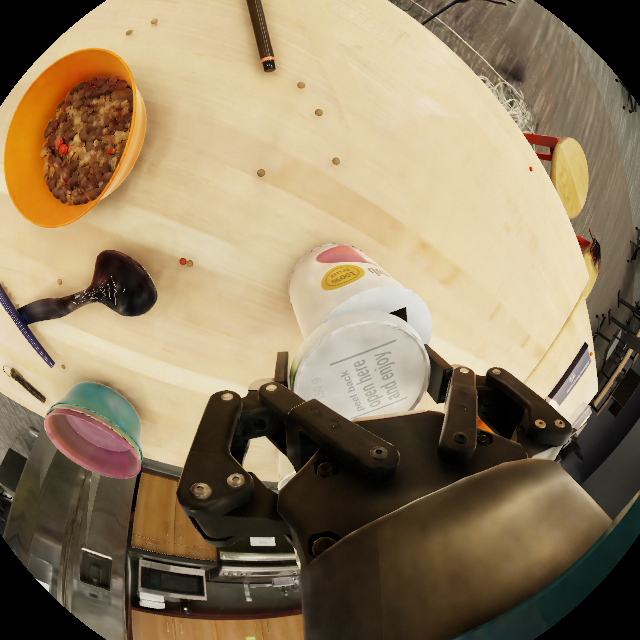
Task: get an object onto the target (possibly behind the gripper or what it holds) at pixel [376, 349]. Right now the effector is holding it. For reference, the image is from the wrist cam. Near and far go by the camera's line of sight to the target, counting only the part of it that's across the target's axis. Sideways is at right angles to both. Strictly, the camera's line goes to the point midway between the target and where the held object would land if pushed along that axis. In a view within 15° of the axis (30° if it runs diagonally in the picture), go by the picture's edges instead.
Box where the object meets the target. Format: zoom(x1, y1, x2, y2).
zoom(210, 230, 470, 490)
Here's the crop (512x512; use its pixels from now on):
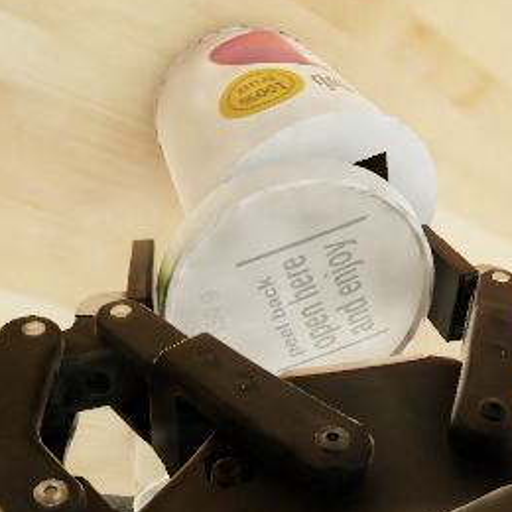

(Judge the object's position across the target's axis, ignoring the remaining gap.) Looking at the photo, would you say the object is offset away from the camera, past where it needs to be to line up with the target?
Yes

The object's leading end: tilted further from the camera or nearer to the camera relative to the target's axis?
further

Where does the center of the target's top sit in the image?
(327, 234)

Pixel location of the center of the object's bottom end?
(298, 293)

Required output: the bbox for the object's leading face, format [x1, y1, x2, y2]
[156, 157, 425, 397]

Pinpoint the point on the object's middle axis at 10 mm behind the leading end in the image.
(307, 312)

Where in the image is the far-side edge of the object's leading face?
(350, 377)

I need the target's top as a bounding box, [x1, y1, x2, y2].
[197, 112, 436, 328]

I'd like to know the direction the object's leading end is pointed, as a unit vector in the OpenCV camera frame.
[-0.10, -0.32, 0.94]

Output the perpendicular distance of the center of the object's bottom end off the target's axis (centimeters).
1.63 cm

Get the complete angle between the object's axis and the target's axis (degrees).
14°
